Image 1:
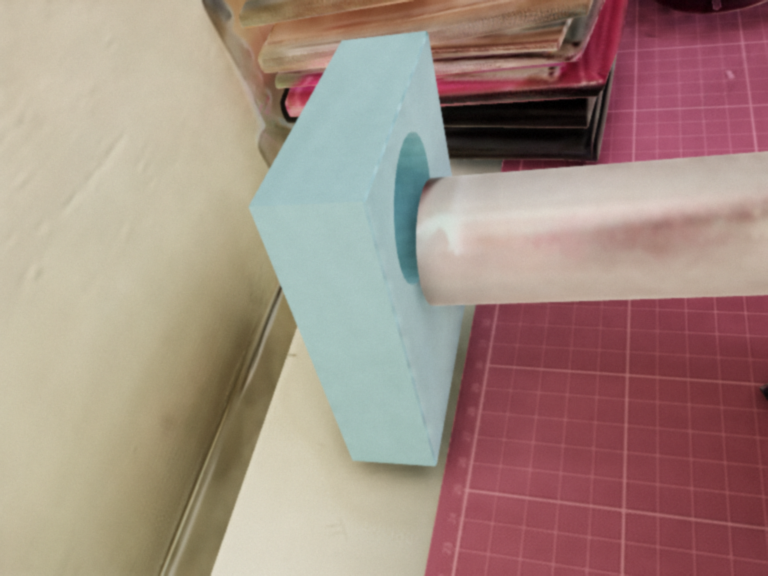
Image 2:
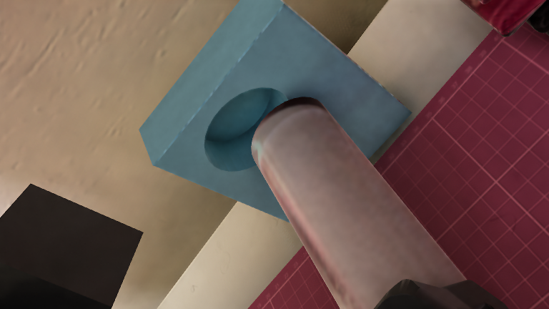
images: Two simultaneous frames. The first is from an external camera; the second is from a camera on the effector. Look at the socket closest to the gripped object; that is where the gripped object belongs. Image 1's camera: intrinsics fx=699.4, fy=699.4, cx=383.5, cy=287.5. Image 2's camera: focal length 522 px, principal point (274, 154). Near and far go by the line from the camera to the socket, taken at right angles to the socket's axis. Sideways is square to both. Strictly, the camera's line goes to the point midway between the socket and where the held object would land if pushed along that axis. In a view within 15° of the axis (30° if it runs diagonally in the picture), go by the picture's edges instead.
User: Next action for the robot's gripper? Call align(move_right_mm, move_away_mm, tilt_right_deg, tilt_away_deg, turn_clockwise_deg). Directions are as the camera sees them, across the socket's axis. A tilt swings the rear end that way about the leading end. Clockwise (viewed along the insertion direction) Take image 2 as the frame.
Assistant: align(-15.1, -16.2, 1, 2, 0)
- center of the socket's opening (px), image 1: (414, 208)
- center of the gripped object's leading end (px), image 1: (433, 241)
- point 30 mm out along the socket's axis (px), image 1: (517, 203)
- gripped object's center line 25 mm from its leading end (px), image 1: (511, 236)
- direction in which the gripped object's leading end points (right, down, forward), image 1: [-0.95, 0.03, 0.32]
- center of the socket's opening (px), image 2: (249, 131)
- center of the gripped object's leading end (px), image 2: (289, 134)
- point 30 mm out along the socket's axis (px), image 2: (274, 170)
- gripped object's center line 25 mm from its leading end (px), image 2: (310, 165)
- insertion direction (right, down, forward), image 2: [-0.40, -0.59, 0.70]
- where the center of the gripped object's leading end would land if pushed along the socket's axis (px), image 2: (288, 133)
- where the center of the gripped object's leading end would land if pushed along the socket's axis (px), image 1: (430, 241)
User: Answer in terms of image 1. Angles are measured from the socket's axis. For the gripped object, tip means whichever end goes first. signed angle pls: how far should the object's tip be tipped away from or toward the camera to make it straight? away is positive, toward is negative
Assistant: -2°
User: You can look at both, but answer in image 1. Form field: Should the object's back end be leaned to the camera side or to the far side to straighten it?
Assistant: The back end should be leaned 2° to the far side.
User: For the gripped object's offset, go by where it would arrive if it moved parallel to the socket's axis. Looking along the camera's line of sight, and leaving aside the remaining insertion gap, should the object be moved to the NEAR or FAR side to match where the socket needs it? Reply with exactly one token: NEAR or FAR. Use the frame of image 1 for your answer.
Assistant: NEAR
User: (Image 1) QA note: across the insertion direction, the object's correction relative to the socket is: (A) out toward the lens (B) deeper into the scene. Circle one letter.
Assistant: A
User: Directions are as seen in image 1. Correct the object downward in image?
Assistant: No
